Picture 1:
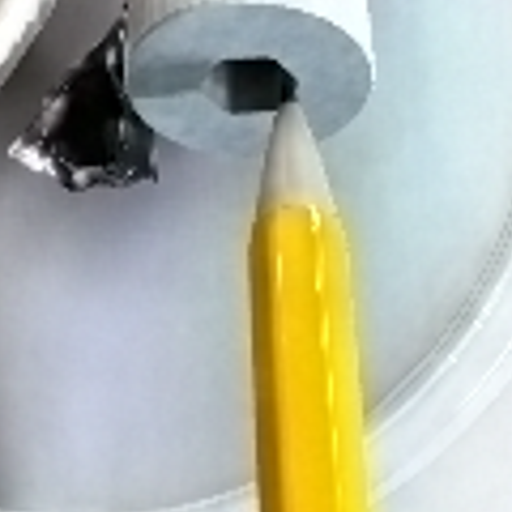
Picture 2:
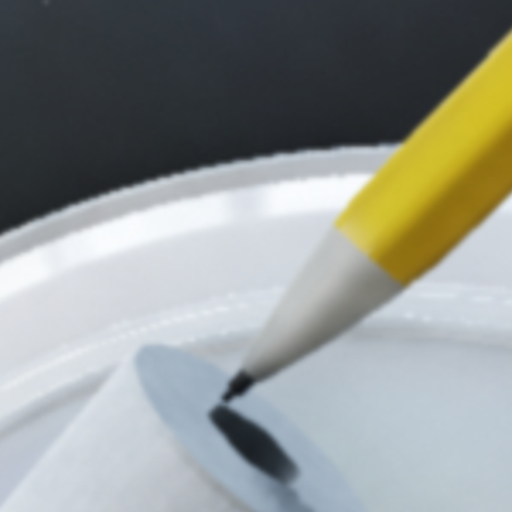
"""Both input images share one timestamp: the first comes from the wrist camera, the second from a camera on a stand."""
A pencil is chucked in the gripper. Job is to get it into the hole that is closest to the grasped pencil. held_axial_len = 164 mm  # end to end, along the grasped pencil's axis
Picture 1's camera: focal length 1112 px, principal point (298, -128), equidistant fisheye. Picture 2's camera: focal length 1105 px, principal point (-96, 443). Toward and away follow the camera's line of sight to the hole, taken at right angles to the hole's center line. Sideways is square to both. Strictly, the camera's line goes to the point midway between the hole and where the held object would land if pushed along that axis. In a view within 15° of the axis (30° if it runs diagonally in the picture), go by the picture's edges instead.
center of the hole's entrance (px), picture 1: (249, 86)
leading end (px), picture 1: (286, 80)
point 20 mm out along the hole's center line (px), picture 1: (254, 293)
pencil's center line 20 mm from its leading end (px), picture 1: (300, 302)
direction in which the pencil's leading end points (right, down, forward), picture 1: [-0.06, -0.72, 0.69]
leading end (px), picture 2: (224, 400)
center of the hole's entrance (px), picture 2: (255, 444)
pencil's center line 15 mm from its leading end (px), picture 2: (388, 237)
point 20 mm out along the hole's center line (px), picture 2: (476, 215)
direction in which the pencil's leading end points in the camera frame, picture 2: [-0.59, 0.69, 0.41]
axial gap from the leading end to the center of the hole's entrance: 1 mm
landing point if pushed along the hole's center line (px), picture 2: (216, 409)
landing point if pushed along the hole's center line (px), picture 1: (286, 72)
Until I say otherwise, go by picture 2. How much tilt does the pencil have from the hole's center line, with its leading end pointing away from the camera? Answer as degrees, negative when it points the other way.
-5.0
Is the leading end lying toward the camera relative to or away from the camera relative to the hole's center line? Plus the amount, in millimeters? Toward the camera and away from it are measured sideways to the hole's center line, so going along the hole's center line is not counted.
0 mm
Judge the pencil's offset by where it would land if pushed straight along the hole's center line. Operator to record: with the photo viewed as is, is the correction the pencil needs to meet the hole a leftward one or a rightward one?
Rightward
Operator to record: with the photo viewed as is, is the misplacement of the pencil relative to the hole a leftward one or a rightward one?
Leftward
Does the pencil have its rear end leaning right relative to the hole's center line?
yes
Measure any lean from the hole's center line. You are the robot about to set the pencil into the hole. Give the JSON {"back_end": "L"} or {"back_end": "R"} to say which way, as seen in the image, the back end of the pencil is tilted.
{"back_end": "R"}
